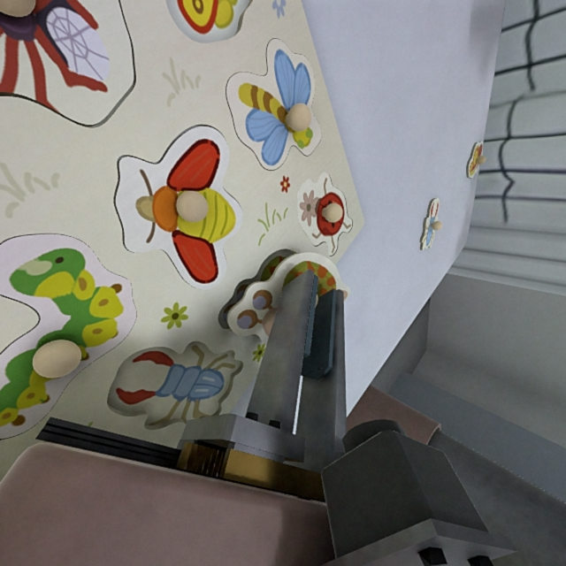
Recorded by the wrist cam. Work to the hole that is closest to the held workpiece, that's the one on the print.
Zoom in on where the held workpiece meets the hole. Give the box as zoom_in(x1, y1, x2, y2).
zoom_in(160, 190, 400, 430)
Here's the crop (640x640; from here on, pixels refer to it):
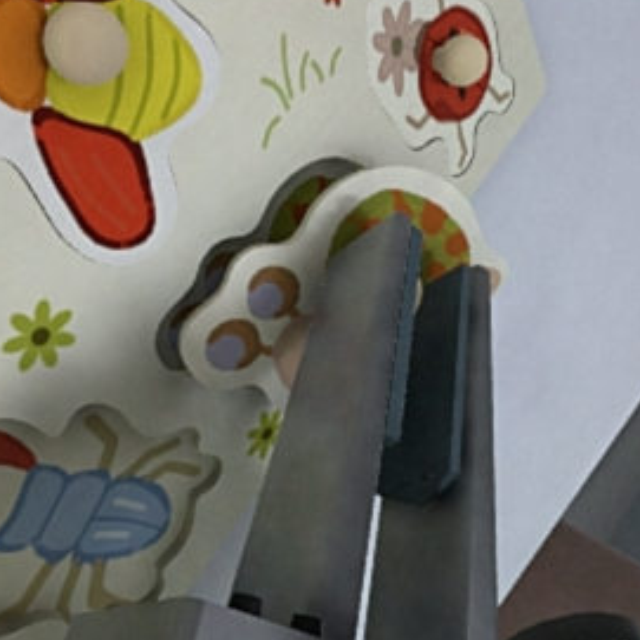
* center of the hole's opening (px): (296, 285)
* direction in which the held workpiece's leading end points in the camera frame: [-0.34, -0.15, 0.93]
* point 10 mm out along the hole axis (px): (325, 297)
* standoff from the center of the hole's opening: 18 mm
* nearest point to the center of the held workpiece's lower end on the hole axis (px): (350, 307)
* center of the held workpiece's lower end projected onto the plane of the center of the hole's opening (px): (297, 280)
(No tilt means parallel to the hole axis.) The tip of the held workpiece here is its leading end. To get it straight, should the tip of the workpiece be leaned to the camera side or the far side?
Lean it 24° to the camera side.
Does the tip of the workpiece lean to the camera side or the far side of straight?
It leans to the far side, by 24°.
